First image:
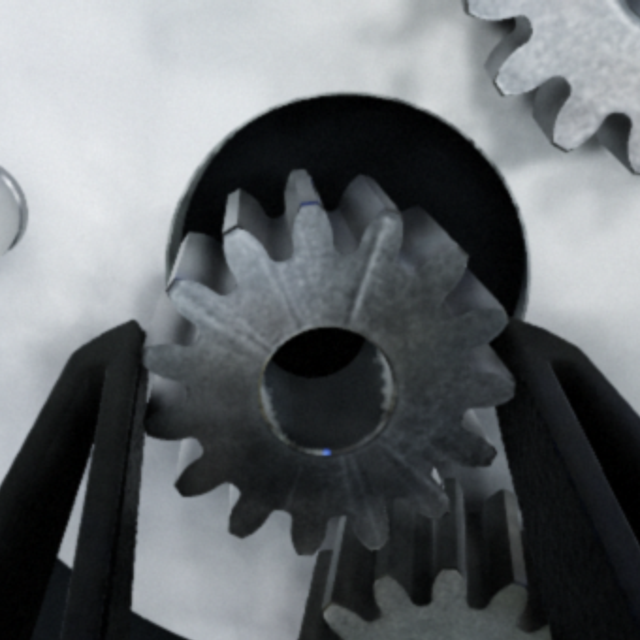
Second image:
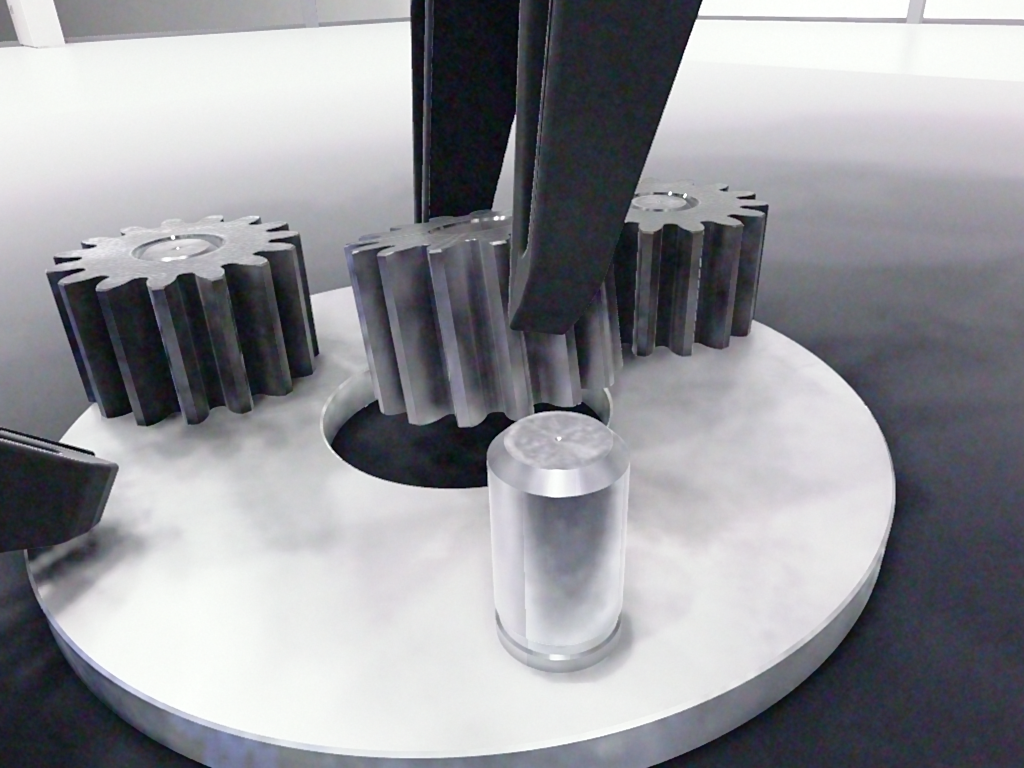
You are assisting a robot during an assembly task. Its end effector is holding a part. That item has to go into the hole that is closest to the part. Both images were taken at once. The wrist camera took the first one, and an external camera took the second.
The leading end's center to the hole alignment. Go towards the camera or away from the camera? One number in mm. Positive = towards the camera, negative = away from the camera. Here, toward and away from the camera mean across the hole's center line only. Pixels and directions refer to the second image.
-1
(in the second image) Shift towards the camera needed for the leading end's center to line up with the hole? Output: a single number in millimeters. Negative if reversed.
-1
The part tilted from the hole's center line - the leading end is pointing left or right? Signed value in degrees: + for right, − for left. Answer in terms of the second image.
+6
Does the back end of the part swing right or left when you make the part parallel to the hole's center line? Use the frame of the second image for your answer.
right
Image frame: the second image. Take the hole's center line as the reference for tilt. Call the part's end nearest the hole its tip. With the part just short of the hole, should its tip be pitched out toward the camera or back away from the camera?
Back away from the camera
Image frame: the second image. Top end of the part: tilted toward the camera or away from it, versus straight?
Away
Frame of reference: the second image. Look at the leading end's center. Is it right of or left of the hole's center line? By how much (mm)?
right, 6 mm
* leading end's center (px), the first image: (313, 325)
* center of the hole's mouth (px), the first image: (341, 282)
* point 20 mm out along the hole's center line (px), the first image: (324, 327)
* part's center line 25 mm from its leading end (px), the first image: (326, 388)
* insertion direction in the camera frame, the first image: [0.20, -0.39, 0.90]
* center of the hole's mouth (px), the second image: (467, 403)
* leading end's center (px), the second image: (498, 378)
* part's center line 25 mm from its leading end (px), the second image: (476, 232)
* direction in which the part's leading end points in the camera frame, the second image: [0.13, 0.93, 0.33]
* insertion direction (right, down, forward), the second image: [0.03, 0.88, 0.47]
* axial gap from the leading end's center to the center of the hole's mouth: 5 mm
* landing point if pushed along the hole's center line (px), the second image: (499, 405)
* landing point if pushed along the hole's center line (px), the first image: (317, 314)
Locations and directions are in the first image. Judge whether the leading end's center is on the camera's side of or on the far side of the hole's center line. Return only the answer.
far side
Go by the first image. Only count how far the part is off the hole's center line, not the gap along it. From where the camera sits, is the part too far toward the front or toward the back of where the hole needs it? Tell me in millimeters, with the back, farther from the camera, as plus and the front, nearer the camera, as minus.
+6 mm
